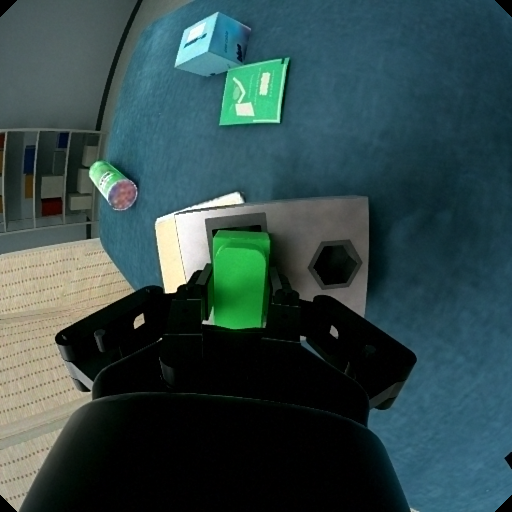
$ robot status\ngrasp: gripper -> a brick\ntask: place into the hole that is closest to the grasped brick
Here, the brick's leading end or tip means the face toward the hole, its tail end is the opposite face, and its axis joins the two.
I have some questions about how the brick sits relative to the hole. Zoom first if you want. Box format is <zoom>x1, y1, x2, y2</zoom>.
<zoom>180, 190, 330, 340</zoom>
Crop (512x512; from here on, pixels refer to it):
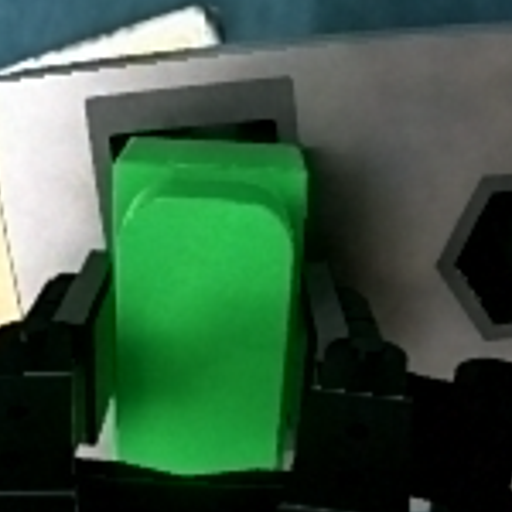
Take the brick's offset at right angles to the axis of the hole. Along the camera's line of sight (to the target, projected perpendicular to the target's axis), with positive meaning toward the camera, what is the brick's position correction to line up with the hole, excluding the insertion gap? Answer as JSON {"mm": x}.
{"mm": 1.8}
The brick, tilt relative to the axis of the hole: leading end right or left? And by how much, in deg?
4 degrees left
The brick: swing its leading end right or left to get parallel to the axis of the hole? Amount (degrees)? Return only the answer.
4 degrees right
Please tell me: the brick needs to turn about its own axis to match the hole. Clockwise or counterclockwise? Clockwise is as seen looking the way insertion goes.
Counterclockwise
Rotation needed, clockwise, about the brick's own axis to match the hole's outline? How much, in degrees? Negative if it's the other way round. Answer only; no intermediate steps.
-9
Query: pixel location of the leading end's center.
(207, 298)
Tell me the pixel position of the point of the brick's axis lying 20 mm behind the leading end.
(203, 339)
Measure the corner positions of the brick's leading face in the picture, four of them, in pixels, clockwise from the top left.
(130, 136), (299, 145), (275, 439), (127, 431)
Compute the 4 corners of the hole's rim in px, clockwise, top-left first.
(108, 135), (275, 118), (304, 418), (154, 427)
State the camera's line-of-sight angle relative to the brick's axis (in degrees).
22
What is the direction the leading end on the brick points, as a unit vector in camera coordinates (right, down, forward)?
[-0.03, -0.28, 0.96]
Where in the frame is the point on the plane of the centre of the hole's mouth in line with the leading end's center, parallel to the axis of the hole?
(208, 293)
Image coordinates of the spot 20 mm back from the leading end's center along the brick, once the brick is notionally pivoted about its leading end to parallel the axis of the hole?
(195, 338)
